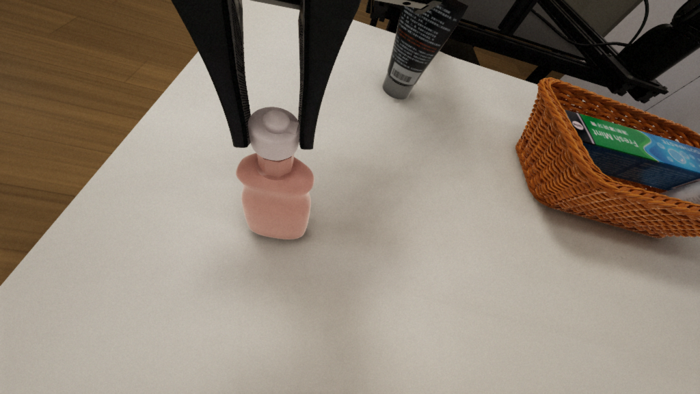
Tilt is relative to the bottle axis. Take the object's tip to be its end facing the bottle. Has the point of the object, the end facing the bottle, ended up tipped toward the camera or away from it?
Away from it
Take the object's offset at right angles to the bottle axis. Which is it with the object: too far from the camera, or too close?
Too far from the camera, 3.1 mm.
